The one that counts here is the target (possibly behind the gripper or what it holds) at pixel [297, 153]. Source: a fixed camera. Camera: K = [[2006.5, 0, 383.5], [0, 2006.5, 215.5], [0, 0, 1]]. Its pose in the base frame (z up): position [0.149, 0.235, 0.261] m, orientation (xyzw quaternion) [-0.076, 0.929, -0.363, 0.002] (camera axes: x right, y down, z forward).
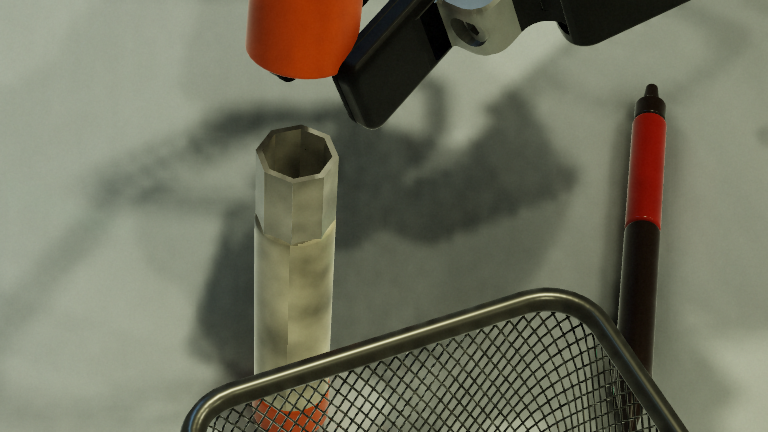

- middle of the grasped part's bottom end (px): (300, 51)
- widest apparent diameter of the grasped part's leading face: 112 px
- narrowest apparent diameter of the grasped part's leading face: 57 px
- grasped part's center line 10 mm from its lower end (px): (304, 11)
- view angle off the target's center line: 44.2 degrees

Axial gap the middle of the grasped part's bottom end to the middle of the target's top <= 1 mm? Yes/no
no
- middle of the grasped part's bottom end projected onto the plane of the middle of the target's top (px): (297, 167)
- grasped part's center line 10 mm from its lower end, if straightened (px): (301, 17)

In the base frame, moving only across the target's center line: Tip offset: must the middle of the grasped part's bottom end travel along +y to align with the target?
no

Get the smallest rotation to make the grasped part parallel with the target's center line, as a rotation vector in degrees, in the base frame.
[-12, 2, 0]

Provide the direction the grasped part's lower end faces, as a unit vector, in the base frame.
[0.03, 0.21, -0.98]

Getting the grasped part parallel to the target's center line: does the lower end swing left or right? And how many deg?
right, 3.4 degrees

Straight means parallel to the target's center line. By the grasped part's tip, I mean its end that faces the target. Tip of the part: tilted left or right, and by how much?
Left by 3.4°

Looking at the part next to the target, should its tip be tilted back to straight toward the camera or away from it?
Its tip should be tilted back away from the camera.

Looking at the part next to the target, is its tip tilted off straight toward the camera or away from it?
Its tip is tilted off toward the camera.

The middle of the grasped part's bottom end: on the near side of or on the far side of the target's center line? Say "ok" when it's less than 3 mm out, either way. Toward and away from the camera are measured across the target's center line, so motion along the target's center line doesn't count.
near side

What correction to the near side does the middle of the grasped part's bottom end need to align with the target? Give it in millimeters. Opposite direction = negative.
-4.8
